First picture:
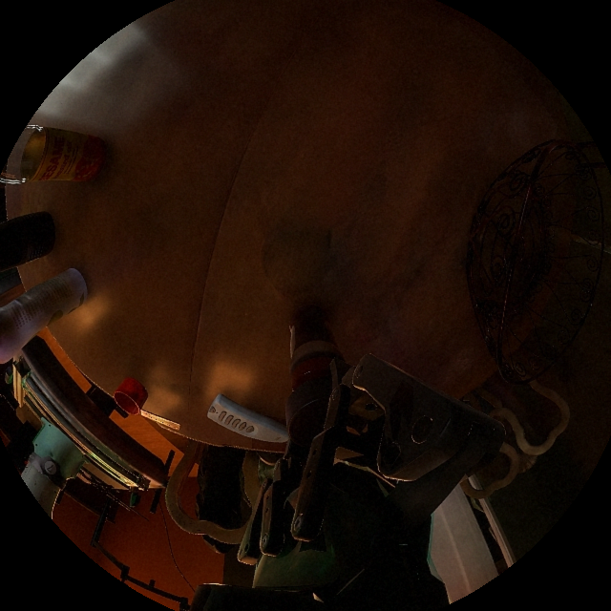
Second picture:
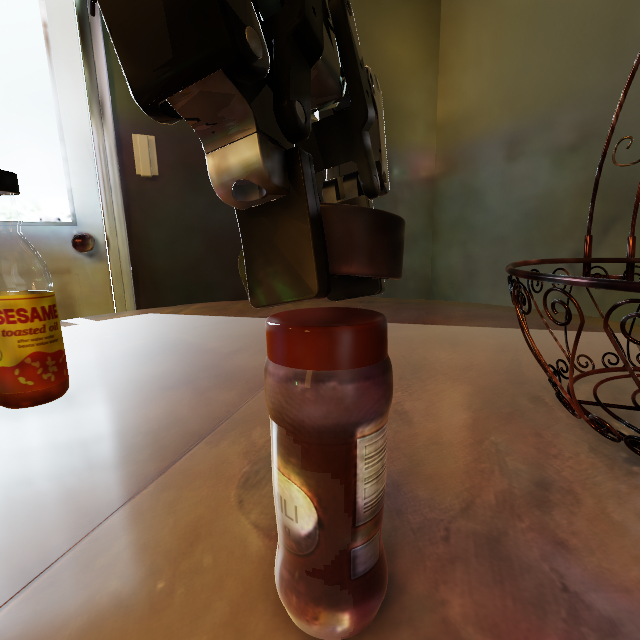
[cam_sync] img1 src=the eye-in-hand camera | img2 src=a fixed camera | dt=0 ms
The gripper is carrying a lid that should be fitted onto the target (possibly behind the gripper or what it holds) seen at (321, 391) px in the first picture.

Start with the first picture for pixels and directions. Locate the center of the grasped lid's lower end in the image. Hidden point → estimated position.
(323, 405)

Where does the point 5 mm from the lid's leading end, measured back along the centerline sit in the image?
(325, 410)

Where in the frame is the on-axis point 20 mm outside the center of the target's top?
(325, 413)

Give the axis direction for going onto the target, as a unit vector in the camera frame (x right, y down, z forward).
[-0.06, -0.40, 0.92]

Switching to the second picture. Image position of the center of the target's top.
(325, 314)

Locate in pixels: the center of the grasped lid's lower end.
(325, 275)

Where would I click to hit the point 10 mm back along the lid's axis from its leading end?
(326, 245)

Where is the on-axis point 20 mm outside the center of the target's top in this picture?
(324, 254)

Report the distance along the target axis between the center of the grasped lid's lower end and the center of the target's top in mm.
13.2 mm

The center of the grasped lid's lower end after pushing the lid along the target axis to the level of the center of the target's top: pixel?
(325, 314)

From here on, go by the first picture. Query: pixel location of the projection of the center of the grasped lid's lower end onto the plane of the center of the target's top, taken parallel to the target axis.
(321, 391)

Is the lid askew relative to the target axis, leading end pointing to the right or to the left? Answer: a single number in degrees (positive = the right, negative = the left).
-5.3

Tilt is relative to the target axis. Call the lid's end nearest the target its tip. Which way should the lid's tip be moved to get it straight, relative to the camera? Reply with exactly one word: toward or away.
toward

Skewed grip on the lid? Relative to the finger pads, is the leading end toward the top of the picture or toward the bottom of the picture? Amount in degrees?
0.2 degrees down

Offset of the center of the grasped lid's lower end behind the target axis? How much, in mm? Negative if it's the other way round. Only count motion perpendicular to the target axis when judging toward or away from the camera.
-0.2
